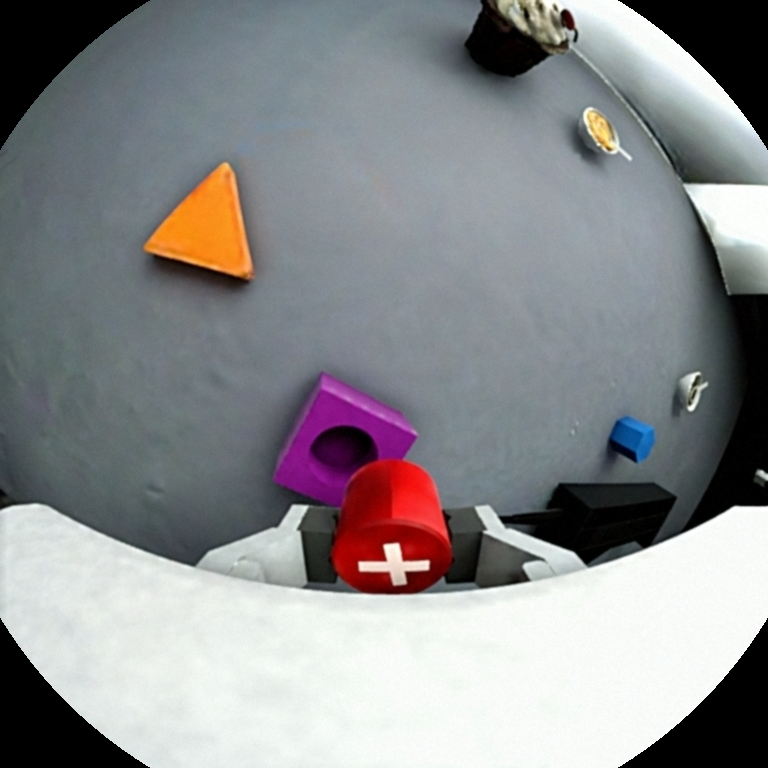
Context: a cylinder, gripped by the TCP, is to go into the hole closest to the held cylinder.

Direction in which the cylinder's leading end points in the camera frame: [0.01, -0.25, 0.97]
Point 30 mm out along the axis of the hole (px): (350, 496)
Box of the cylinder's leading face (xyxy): [344, 458, 436, 531]

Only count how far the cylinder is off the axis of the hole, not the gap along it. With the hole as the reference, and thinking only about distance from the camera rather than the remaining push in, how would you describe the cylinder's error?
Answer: Closer to the camera than the target

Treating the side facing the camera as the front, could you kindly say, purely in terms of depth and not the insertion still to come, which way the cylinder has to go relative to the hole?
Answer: Toward the back

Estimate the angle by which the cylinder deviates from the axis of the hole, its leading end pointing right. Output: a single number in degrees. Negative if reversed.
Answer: 12

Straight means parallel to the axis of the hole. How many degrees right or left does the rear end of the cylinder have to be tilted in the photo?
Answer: 12° right.
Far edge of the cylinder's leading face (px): (398, 530)
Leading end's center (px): (390, 497)
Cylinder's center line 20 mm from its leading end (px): (391, 537)

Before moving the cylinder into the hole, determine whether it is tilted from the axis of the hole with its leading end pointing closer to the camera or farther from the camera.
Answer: Farther

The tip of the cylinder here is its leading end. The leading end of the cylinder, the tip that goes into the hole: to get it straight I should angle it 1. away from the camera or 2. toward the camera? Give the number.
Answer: 2
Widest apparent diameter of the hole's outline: 70 px
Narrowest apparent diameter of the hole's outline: 61 px
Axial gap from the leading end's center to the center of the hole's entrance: 39.0 mm
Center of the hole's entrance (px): (343, 457)
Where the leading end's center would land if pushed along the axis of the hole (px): (371, 447)
